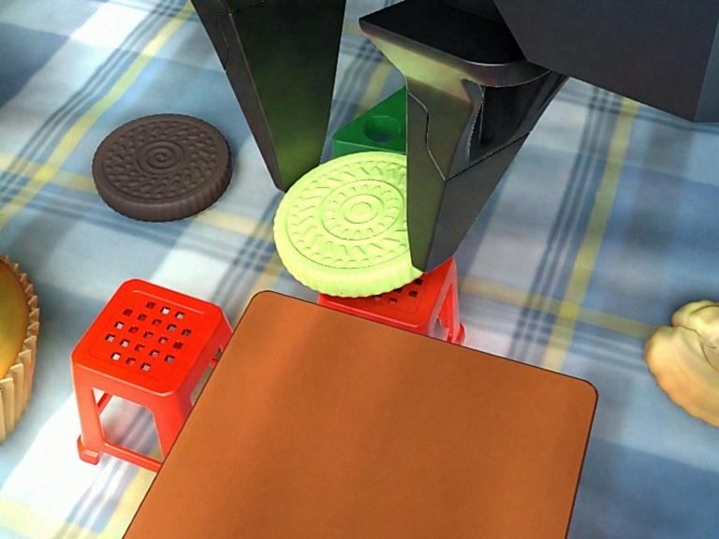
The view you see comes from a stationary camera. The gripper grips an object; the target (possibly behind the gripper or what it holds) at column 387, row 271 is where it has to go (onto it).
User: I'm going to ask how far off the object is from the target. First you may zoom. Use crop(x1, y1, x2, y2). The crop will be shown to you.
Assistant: crop(210, 140, 490, 420)
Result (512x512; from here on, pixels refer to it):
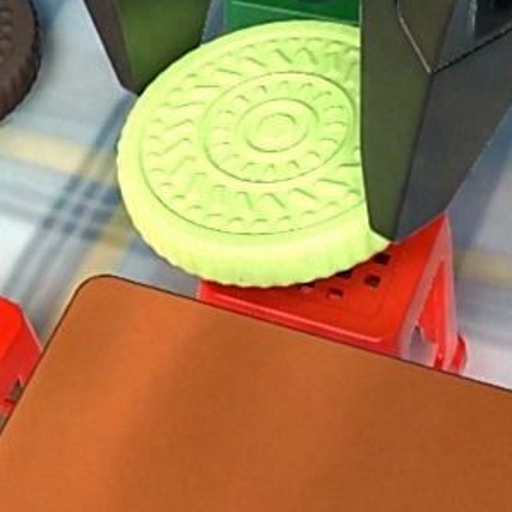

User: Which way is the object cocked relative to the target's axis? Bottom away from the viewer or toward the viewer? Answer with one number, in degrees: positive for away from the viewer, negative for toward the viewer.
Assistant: -2

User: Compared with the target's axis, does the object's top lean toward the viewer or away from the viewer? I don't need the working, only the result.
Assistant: Away

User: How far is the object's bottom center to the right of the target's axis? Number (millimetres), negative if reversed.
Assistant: -5.9

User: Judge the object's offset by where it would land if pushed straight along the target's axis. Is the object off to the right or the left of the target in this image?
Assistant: The left

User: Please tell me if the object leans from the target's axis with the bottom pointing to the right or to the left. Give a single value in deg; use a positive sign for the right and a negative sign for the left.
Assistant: 10

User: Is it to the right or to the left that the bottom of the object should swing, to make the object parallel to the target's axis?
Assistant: Left

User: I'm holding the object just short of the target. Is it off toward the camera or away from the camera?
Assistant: It's off away from the camera.

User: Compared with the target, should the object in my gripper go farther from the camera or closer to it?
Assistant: It should go closer to the camera.

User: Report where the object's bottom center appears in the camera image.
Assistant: (285, 166)

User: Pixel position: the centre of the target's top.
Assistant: (326, 240)

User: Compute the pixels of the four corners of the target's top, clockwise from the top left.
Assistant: (263, 142), (455, 193), (394, 349), (190, 290)

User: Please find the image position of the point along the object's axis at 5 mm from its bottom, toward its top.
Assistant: (279, 139)

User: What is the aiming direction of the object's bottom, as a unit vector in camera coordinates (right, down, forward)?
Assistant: [0.16, 0.67, 0.72]

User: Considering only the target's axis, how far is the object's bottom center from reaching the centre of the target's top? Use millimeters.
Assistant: 7.5 mm

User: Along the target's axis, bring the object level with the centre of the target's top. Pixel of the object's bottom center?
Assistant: (284, 202)
